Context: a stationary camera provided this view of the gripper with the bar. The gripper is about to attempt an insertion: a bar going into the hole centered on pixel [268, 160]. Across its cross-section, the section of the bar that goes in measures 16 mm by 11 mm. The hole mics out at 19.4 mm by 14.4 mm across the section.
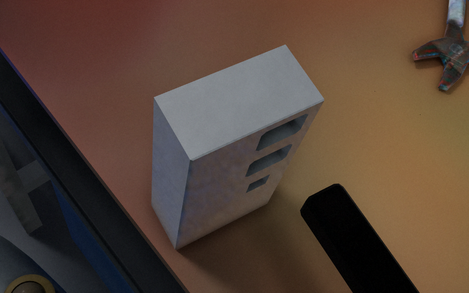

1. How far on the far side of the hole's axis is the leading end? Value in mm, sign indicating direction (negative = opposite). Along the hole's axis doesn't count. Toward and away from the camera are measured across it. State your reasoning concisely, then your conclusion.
Leading end at (318,195), hole at (268,160)
Gap along the axis ≈ 23.1 mm
Pushed straight in, it lands at (284,143)
Its miss has a component of 6.2 px to the near side
Scale that way ≈ 0.74 px/mm
Offset = 6.2 / 0.74 = 8.4 mm
=> -8.4
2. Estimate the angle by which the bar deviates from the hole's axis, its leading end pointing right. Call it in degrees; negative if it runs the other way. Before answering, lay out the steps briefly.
Leading end at (318,195)
30 mm back along its center line: (368,267)
If it were straight, that would be at (366,269)
The difference has a component of 2.0 px right
At about 2.98 px/mm, that's 2.0 / 2.98 = 0.7 mm
Its back end leans asin(0.7 / 30) = 1° that way, so its leading end points left
=> -1
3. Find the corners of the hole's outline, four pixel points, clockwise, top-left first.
(250,163), (293,142), (285,158), (244,178)
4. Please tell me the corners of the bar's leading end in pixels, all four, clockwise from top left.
(304,197), (339,179), (330,193), (297,210)
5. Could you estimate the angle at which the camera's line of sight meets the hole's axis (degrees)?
74°
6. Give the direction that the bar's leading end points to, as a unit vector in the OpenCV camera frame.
[-0.50, -0.78, 0.37]
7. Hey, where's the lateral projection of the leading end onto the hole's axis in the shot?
(300,211)
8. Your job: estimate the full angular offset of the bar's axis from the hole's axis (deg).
3°
